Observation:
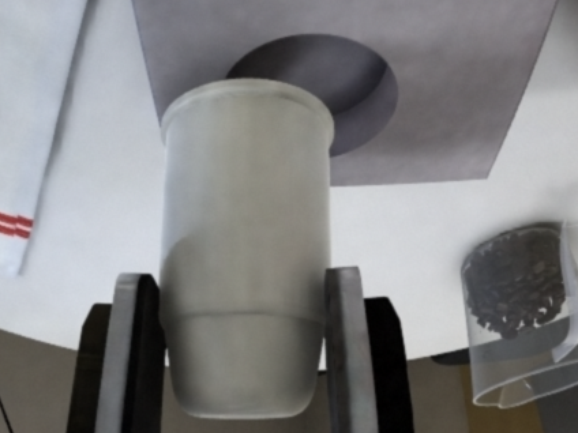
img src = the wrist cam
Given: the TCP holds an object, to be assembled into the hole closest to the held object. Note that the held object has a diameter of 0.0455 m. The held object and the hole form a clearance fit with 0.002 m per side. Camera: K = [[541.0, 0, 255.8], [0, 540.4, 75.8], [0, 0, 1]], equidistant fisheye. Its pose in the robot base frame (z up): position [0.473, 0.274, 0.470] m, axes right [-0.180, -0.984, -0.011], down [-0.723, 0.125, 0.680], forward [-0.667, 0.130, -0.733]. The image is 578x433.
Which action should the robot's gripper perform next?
Swing the object's tail end 8° nearer to the camera, pivoting on its leading end. Shift the object 17 mm to the right. Then guide it straight in.

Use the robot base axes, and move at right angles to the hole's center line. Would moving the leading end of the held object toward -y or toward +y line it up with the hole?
-y

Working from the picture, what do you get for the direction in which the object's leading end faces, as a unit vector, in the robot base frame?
[0.15, 0.00, -0.99]

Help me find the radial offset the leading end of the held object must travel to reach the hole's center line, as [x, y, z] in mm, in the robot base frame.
[-2.1, -16.7, 0.0]

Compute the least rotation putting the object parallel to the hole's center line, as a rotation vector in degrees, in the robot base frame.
[0, 8, 0]

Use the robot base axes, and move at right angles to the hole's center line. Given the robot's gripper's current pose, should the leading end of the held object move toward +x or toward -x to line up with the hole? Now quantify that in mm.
2 mm -x

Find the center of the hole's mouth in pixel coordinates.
[309, 104]

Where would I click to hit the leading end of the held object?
[247, 131]

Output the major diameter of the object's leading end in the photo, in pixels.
172

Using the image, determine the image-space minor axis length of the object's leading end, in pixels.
95

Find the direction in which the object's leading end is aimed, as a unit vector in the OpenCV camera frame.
[-0.01, -0.78, 0.63]

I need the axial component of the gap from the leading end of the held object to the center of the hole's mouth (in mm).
9

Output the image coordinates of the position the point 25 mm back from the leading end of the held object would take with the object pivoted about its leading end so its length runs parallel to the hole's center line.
[245, 210]

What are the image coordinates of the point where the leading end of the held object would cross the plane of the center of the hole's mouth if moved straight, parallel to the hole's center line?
[248, 106]
